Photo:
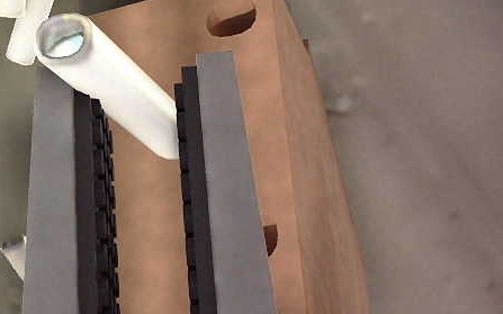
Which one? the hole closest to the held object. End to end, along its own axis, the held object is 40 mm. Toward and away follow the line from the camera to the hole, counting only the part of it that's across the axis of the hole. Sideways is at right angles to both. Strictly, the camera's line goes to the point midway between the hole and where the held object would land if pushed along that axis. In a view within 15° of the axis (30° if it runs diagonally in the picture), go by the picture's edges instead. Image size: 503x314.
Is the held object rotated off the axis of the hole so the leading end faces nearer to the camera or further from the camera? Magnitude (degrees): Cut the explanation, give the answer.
13.2° further
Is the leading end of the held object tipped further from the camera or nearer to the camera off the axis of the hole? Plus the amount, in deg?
13.2° further
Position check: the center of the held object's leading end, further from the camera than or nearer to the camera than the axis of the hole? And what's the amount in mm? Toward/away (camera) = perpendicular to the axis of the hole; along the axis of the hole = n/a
4.0 mm nearer
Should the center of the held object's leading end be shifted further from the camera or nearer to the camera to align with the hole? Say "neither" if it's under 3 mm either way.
further
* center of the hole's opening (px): [248, 238]
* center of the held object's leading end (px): [177, 139]
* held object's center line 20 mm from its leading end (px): [127, 95]
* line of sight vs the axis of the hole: 31.7°
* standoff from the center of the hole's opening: 39.5 mm
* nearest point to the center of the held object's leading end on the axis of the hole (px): [169, 119]
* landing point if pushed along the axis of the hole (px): [256, 256]
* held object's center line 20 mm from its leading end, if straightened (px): [126, 61]
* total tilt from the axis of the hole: 14.7°
